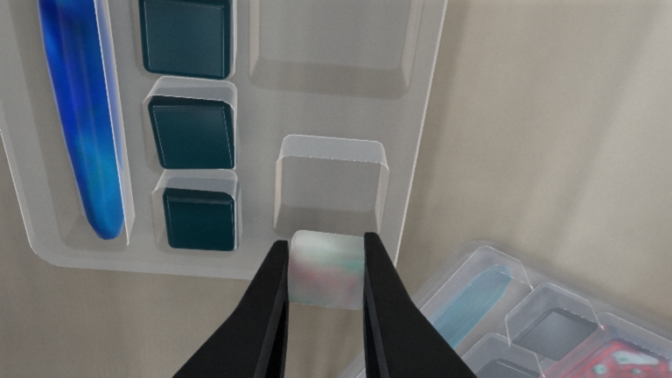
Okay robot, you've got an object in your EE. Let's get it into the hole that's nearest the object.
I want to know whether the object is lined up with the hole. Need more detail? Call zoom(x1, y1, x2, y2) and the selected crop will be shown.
zoom(240, 100, 510, 370)
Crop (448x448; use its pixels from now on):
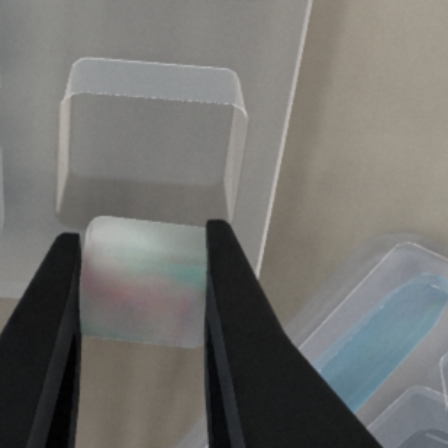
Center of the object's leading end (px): [149, 260]
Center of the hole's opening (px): [149, 169]
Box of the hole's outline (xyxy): [54, 92, 252, 239]
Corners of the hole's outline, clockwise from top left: [60, 92], [252, 107], [229, 239], [54, 226]
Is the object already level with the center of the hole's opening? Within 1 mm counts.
No
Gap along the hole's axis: 10.7 mm
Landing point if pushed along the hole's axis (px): [150, 215]
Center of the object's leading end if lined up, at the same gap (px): [147, 213]
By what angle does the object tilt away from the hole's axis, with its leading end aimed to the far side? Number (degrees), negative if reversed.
0
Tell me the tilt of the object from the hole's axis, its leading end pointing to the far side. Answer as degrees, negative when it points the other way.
0
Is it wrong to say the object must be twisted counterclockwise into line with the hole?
No
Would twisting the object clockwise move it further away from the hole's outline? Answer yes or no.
Yes
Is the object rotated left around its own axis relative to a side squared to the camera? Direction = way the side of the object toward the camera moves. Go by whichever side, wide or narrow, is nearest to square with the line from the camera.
No
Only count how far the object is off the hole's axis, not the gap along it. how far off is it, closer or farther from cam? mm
farther, 9.7 mm
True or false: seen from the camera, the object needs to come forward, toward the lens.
True
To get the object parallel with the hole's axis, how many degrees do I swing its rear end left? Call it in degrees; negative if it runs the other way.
0
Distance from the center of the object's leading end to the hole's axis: 9.7 mm
